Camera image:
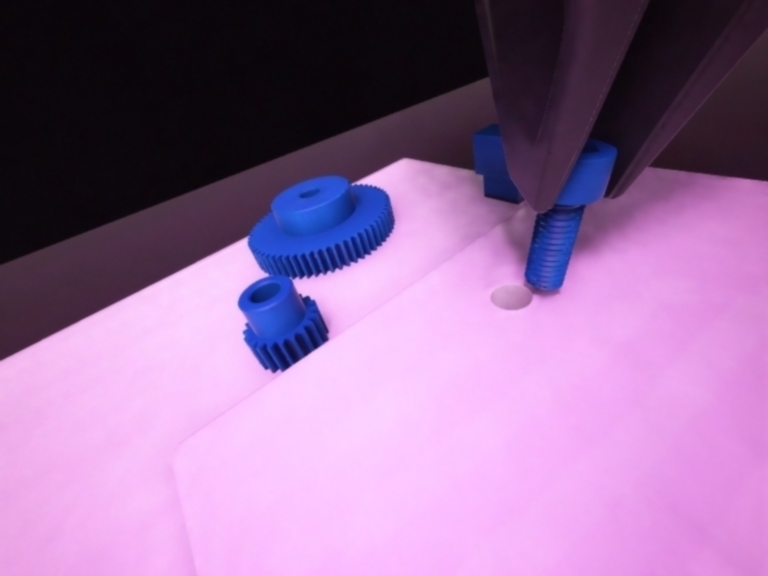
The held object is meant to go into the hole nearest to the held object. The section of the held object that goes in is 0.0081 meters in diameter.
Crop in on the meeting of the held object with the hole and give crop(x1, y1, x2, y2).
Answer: crop(450, 130, 650, 330)
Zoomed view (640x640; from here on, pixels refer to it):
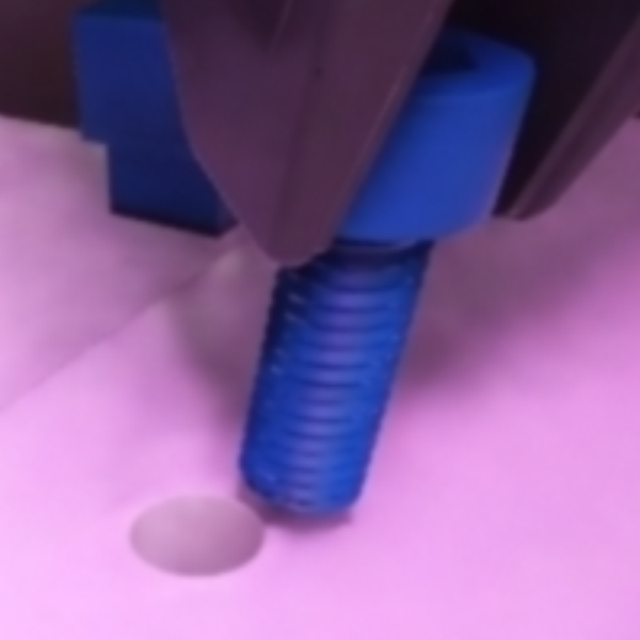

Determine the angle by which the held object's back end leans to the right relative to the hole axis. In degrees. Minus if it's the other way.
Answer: 8

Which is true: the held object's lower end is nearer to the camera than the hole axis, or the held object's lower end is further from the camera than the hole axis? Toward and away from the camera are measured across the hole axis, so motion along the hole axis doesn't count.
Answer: further

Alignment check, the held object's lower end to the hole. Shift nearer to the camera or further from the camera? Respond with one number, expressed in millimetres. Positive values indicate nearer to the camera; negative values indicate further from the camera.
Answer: 2.2
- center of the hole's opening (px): (195, 532)
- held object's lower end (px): (298, 476)
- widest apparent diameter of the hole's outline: 132 px
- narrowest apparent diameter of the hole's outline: 81 px
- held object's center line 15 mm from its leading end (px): (347, 279)
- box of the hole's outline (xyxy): [130, 492, 262, 574]
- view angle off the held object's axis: 55°
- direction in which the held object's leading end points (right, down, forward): [0.08, 0.78, 0.62]
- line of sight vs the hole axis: 49°
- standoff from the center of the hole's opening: 3.4 mm
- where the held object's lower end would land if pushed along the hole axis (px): (296, 514)
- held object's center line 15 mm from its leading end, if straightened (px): (309, 284)
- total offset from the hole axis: 7.0 mm
